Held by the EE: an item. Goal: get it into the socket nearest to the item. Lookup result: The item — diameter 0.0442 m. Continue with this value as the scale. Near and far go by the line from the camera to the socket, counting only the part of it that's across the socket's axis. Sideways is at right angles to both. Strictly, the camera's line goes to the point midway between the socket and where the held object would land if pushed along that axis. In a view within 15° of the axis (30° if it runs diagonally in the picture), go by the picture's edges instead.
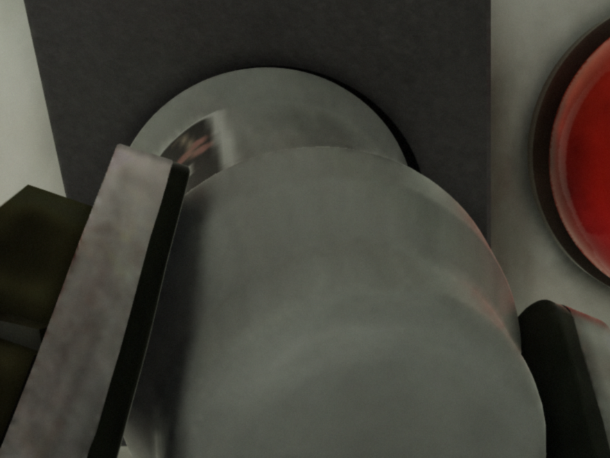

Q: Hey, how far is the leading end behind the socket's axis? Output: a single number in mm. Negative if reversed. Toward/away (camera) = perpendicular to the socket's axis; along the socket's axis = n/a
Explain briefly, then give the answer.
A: Leading end at [266, 216], socket at [280, 207]
Gap along the axis ≈ 7.3 mm
Pushed straight in, it lands at [275, 196]
Its miss has a component of 8.2 px toward the viewer
Scale that way ≈ 5.74 px/mm
Offset = 8.2 / 5.74 = 1.4 mm
Answer: -1.4

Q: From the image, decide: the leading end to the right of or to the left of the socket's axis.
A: left

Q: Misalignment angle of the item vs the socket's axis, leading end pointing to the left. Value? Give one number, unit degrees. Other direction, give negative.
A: 12

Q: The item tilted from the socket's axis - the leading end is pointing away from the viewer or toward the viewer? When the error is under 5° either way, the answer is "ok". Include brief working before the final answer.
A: Leading end at [266, 216]
50 mm back along its center line: [323, 364]
If it were straight, that would be at [170, 442]
The difference has a component of 108.8 px toward the viewer
At about 8.63 px/mm, that's 108.8 / 8.63 = 12.6 mm
Its rear end leans asin(12.6 / 50) = 15° that way, so its leading end points away from the viewer
Answer: away

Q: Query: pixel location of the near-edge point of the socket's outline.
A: [333, 78]

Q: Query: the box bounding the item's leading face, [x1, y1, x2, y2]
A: [111, 66, 410, 354]

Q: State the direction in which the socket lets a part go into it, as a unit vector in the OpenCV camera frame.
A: [0.09, -0.40, 0.91]

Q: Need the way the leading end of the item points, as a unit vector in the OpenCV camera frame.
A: [-0.20, -0.24, 0.95]

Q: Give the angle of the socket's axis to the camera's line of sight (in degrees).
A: 27

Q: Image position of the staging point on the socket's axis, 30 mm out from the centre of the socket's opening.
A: [239, 307]
